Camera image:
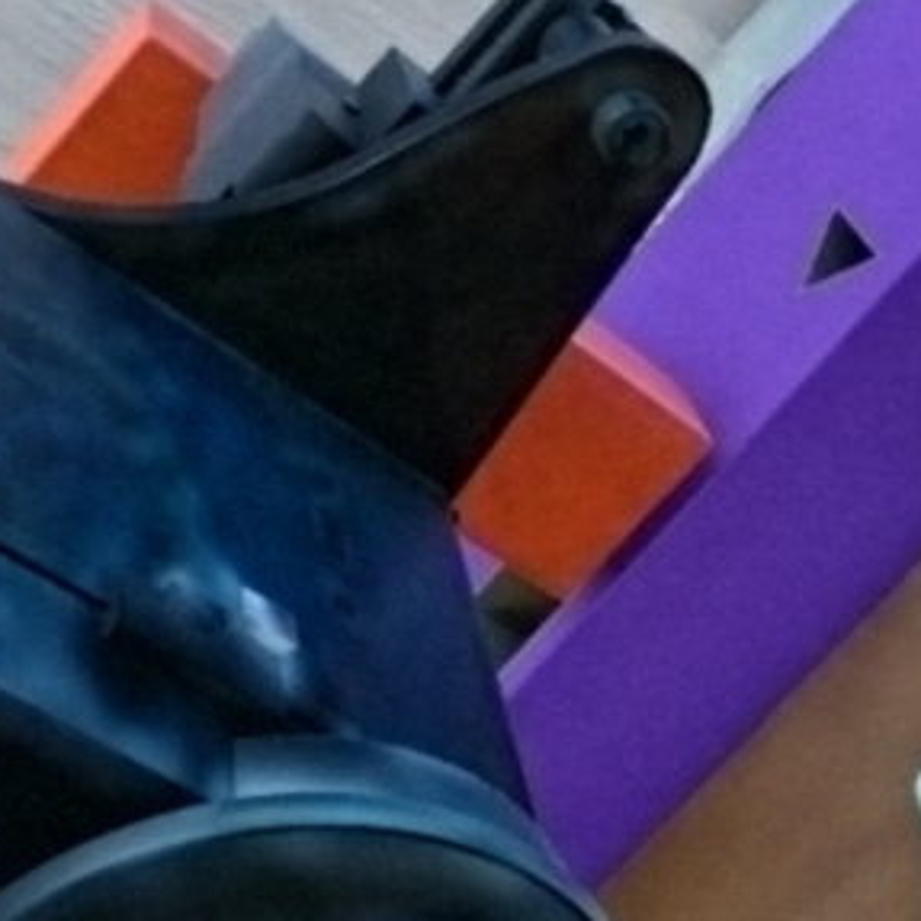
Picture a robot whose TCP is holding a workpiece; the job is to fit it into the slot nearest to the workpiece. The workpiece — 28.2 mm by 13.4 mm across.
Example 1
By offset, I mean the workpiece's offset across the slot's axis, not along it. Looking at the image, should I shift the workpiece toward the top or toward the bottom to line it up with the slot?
Shift it toward the bottom of the image.

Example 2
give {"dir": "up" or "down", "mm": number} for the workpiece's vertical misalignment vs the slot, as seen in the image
{"dir": "up", "mm": 13.8}

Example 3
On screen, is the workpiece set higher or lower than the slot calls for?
higher

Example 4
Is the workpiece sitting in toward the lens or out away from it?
in

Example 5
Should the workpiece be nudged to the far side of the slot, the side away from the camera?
Yes

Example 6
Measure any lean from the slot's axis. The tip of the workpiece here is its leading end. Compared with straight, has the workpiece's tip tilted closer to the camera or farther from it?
Closer to the camera.

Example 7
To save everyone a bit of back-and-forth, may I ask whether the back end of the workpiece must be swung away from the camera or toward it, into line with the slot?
Toward

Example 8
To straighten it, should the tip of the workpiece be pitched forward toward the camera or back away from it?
The tip should be pitched back away from the camera.

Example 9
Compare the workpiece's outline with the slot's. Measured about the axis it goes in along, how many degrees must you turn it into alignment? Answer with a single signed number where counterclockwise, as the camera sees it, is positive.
-3 degrees

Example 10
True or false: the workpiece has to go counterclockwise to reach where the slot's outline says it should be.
False.

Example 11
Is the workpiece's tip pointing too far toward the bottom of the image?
Yes

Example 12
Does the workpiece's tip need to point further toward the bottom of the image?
No
